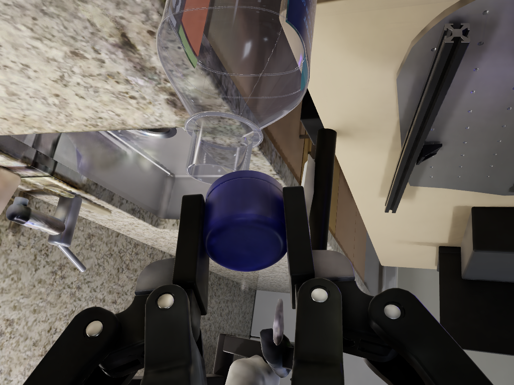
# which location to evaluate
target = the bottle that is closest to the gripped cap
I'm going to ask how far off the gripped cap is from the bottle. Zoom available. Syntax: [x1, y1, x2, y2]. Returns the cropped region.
[140, 70, 380, 310]
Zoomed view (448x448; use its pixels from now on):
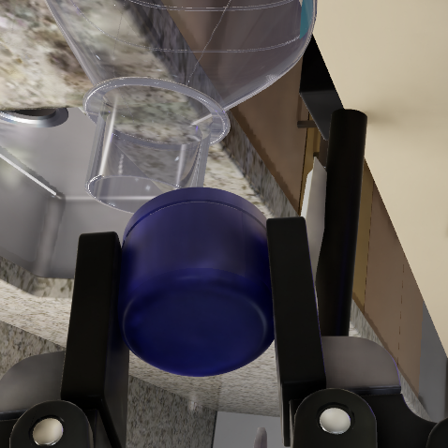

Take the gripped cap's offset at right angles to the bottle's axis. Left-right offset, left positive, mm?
-13.2 mm

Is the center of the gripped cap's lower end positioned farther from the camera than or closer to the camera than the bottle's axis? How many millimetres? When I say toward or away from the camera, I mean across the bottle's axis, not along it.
7.5 mm closer

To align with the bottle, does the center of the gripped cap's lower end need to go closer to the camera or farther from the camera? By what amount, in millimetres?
7.5 mm farther

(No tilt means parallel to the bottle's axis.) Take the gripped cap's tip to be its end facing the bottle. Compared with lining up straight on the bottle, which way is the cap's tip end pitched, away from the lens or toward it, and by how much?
Away from the lens, 31°

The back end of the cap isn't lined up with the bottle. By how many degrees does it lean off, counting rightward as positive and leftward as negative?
+4°

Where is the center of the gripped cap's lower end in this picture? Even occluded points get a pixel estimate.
(198, 245)

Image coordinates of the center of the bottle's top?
(142, 196)

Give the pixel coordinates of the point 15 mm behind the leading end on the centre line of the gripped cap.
(198, 299)

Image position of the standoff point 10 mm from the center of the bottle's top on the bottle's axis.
(134, 240)

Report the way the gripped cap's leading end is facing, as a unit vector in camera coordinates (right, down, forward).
[-0.02, -0.66, 0.75]

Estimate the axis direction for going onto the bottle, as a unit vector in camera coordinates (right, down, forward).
[0.13, -0.94, 0.31]

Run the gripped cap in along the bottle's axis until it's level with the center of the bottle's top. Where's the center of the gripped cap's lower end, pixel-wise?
(206, 194)
